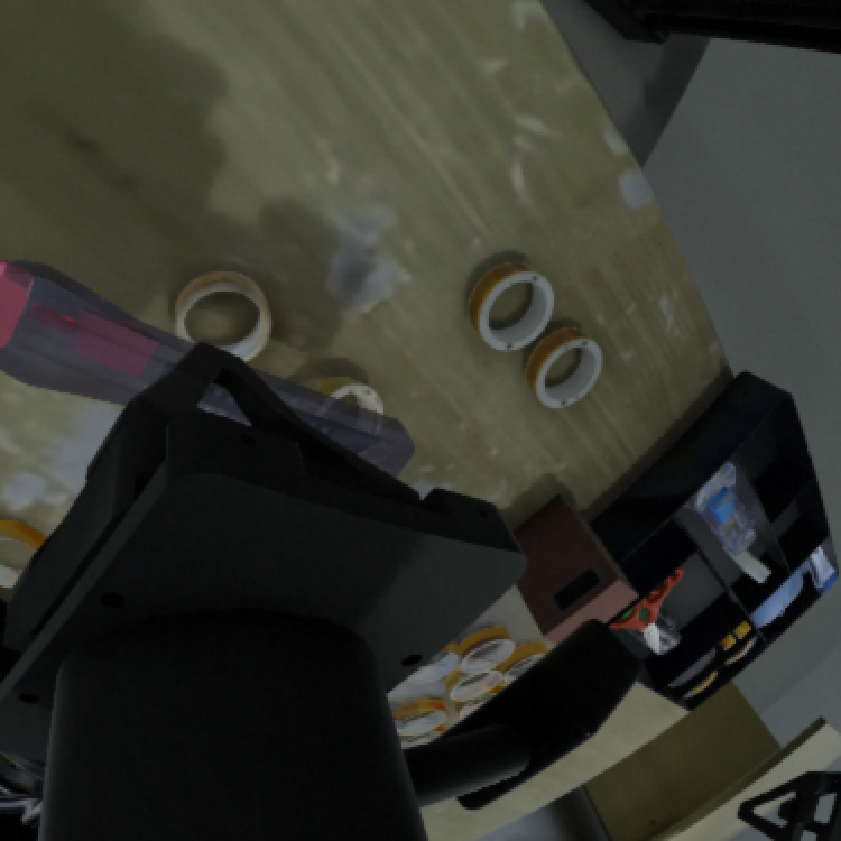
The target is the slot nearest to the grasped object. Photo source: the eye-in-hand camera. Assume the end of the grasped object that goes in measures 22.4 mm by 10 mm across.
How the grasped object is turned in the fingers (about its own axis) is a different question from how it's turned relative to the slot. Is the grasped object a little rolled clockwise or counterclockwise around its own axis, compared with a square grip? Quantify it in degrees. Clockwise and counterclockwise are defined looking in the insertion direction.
counterclockwise, 2 deg

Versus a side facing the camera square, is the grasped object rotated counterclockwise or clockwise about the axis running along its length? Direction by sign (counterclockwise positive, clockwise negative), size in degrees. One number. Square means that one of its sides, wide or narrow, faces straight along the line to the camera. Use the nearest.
-30

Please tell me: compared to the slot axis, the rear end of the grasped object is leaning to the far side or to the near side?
far side

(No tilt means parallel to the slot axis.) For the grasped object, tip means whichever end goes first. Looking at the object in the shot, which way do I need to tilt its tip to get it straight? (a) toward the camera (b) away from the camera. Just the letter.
b

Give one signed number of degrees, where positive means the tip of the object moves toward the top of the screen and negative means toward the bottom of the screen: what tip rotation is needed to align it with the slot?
-17

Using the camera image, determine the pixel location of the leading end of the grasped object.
[401, 456]

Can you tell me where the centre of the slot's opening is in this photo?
[576, 589]

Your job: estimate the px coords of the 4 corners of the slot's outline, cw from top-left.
[552, 596], [590, 566], [600, 581], [561, 611]

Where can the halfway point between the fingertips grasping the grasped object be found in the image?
[196, 385]

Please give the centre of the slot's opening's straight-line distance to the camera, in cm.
35.2 cm

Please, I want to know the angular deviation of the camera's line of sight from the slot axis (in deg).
31 deg

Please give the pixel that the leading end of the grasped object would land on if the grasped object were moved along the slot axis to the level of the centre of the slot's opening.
[576, 589]

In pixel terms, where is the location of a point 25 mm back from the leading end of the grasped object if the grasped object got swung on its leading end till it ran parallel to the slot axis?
[356, 420]
